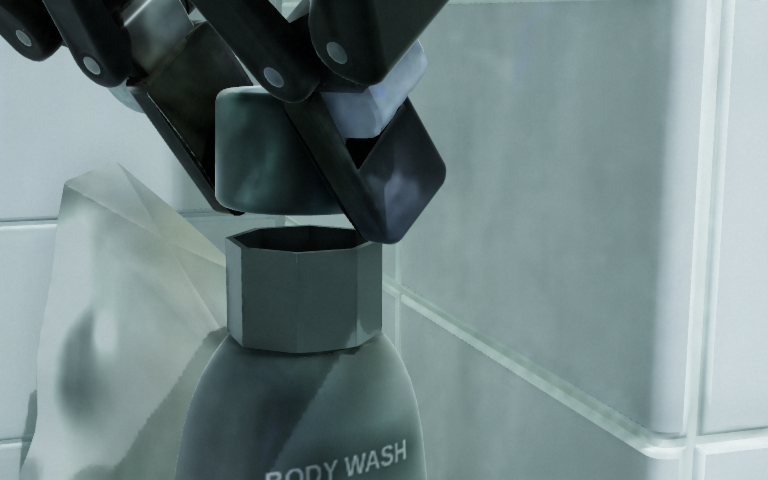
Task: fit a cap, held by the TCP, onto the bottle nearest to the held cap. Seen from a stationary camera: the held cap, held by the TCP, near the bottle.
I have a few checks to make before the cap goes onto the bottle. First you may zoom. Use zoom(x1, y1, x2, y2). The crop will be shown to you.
zoom(200, 80, 460, 340)
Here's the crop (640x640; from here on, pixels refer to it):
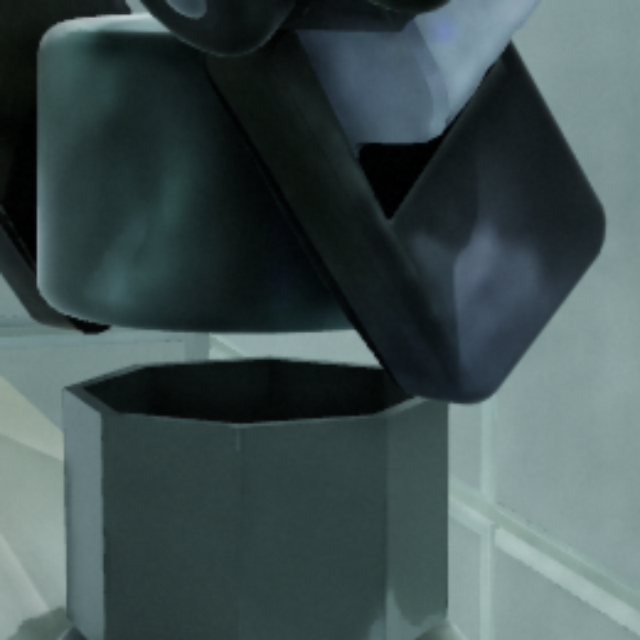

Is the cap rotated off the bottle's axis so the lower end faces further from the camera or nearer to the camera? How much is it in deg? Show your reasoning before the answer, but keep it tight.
If it were straight, the cap would be seen about 81° from end-on
It's seen about 82° from end-on
Its tail end leans 82 - 81 = 1° further from the camera, so its lower end points nearer to the camera
So: nearer, 1°

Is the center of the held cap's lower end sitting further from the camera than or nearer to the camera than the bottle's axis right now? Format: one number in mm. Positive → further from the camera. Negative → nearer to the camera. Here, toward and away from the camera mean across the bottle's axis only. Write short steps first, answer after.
Lower end at (261, 306), bottle at (254, 388)
Gap along the axis ≈ 6.6 mm
Pushed straight on, it lands at (261, 385)
Its miss has a component of 3.1 px further from the camera
Scale that way ≈ 2.19 px/mm
Offset = 3.1 / 2.19 = 1.4 mm
So: 1.4

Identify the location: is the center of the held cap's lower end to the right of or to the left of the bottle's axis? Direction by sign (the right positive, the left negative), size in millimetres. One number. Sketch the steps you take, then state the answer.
Lower end at (261, 306), bottle at (254, 388)
Gap along the axis ≈ 6.6 mm
Pushed straight on, it lands at (261, 385)
Its miss has a component of 7.5 px to the right
Scale that way ≈ 12.19 px/mm
Offset = 7.5 / 12.19 = 0.6 mm
So: 0.6

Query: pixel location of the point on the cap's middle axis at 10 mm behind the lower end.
(261, 185)

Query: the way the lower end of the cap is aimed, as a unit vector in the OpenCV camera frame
[-0.02, 0.99, 0.17]

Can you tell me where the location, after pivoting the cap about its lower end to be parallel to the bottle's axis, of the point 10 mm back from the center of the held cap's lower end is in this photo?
(260, 185)
